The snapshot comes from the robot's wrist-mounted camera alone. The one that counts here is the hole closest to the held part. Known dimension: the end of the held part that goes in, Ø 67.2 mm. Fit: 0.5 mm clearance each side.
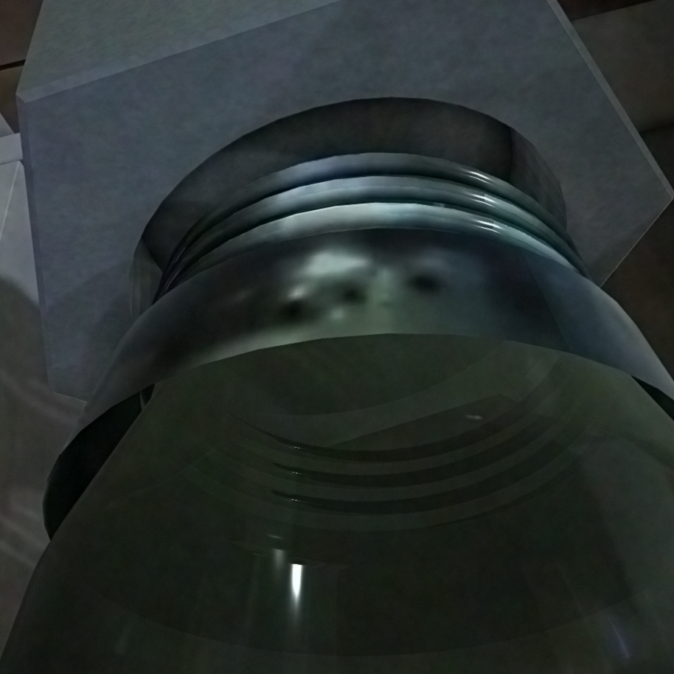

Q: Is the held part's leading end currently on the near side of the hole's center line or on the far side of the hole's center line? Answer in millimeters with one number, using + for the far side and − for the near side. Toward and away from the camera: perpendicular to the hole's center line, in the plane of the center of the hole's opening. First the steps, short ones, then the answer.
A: Leading end at (373, 339), hole at (359, 297)
Gap along the axis ≈ 9.1 mm
Pushed straight in, it lands at (360, 294)
Its miss has a component of 2.6 px to the near side
Scale that way ≈ 4.12 px/mm
Offset = 2.6 / 4.12 = 0.6 mm
=> -0.6

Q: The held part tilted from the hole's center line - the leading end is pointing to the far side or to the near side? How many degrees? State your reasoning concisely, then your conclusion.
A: If it were straight, the held part would be seen about 54° from end-on
It's seen about 47° from end-on
Its tail end leans 54 - 47 = 7° to the near side, so its leading end points to the far side
=> far side, 7 degrees

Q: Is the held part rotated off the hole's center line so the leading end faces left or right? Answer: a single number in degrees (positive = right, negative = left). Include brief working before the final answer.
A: Leading end at (373, 339)
30 mm back along its center line: (382, 533)
If it were straight, that would be at (432, 538)
The difference has a component of 45.1 px left
At about 8.77 px/mm, that's 45.1 / 8.77 = 5.1 mm
Its tail end leans asin(5.1 / 30) = 10° that way, so its leading end points right
=> 10
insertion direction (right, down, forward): [-0.22, -0.75, 0.63]
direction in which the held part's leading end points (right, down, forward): [-0.02, -0.69, 0.72]
